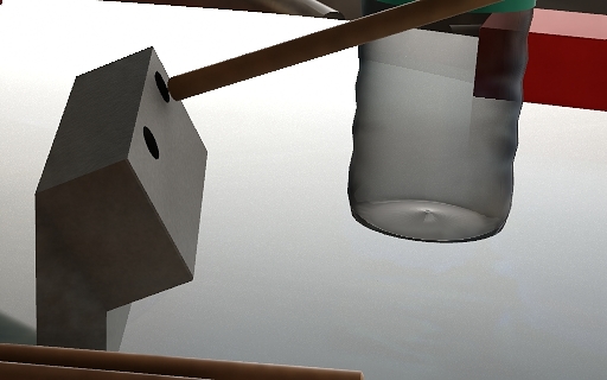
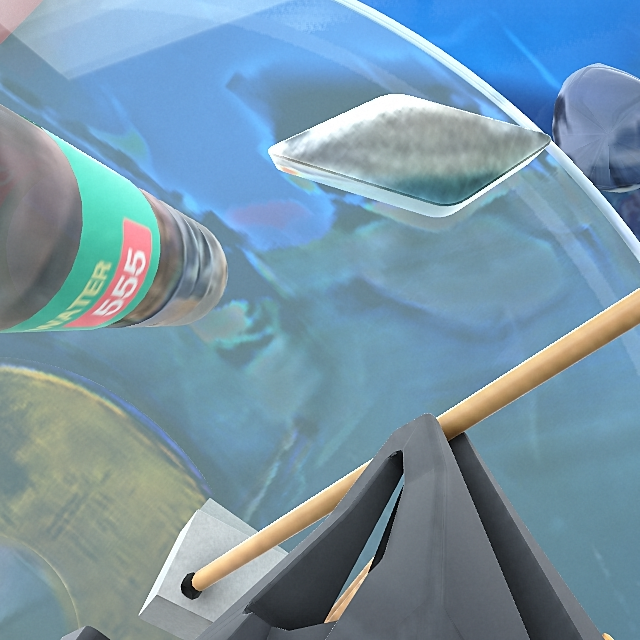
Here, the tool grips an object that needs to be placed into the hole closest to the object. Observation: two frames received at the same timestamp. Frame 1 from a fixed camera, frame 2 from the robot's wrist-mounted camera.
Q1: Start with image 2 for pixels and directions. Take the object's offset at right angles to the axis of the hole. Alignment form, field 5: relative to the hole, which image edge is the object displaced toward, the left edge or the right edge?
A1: Right edge
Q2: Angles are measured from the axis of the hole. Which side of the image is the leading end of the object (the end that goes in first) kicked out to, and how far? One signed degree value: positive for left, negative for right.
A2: 10°
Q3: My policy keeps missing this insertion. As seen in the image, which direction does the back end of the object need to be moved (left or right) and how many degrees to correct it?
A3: Left, 10 degrees
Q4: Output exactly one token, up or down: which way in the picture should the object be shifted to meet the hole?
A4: down
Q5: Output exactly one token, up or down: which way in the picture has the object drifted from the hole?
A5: up
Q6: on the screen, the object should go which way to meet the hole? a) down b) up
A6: a
